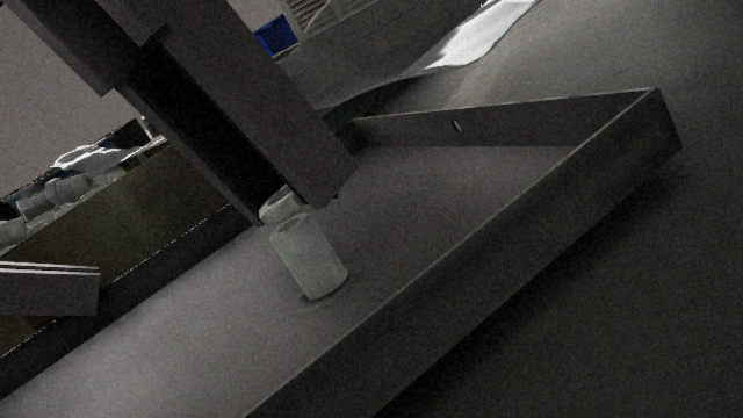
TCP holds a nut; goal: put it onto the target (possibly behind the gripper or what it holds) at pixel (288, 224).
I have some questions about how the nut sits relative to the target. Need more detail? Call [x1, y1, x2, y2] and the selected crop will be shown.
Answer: [270, 130, 410, 270]
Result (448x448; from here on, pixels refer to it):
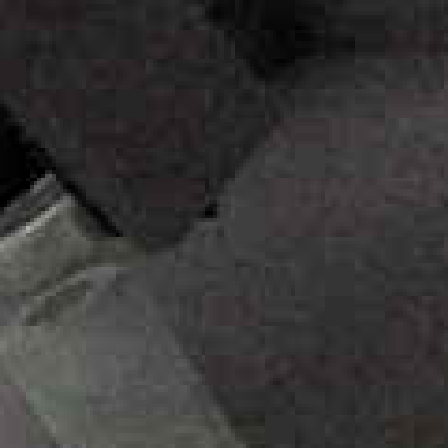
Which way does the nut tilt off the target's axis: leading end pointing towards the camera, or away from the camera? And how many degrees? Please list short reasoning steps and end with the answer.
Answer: If it were straight, the nut would be seen about 77° from end-on
It's seen about 80° from end-on
Its rear end leans 80 - 77 = 3° away from the camera, so its leading end points towards the camera
Final answer: 3° towards
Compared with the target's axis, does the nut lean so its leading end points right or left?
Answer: Right
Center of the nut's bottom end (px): (86, 228)
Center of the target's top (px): (59, 302)
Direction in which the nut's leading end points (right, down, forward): [0.60, 0.76, 0.26]
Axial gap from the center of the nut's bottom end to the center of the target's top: 3.1 mm
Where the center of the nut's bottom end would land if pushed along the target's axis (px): (108, 264)
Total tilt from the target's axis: 8°
